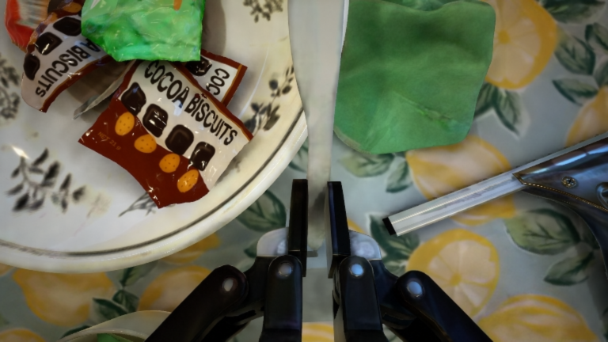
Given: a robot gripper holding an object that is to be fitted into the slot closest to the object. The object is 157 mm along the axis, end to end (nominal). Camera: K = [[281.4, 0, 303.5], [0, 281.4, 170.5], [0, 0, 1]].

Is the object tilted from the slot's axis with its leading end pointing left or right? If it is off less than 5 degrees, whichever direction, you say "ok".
ok

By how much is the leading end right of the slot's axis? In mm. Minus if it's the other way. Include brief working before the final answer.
Leading end at (315, 249), slot at (305, 254)
Gap along the axis ≈ 0.3 mm
Pushed straight in, it lands at (315, 249)
Its miss has a component of 10.7 px right
Scale that way ≈ 1.7 px/mm
Offset = 10.7 / 1.7 = 6.3 mm
Answer: 6.3

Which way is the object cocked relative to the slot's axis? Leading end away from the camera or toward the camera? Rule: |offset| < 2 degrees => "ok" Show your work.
If it were straight, the object would be seen about 42° from end-on
It's seen about 32° from end-on
Its tail end leans 42 - 32 = 10° toward the camera, so its leading end points away from the camera
Answer: away

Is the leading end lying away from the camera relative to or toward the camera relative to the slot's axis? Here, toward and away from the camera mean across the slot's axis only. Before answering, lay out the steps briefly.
Leading end at (315, 249), slot at (305, 254)
Gap along the axis ≈ 0.3 mm
Pushed straight in, it lands at (315, 249)
Its miss has a component of 3.4 px away from the camera
Scale that way ≈ 1.32 px/mm
Offset = 3.4 / 1.32 = 2.6 mm
Answer: away

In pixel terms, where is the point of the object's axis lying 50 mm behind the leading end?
(316, 190)

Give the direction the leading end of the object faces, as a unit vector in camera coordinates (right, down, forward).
[0.02, 0.74, 0.67]

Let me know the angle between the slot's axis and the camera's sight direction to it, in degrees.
42 degrees

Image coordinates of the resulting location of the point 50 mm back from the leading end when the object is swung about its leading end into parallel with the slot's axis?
(308, 179)

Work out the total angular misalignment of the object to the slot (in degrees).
11 degrees
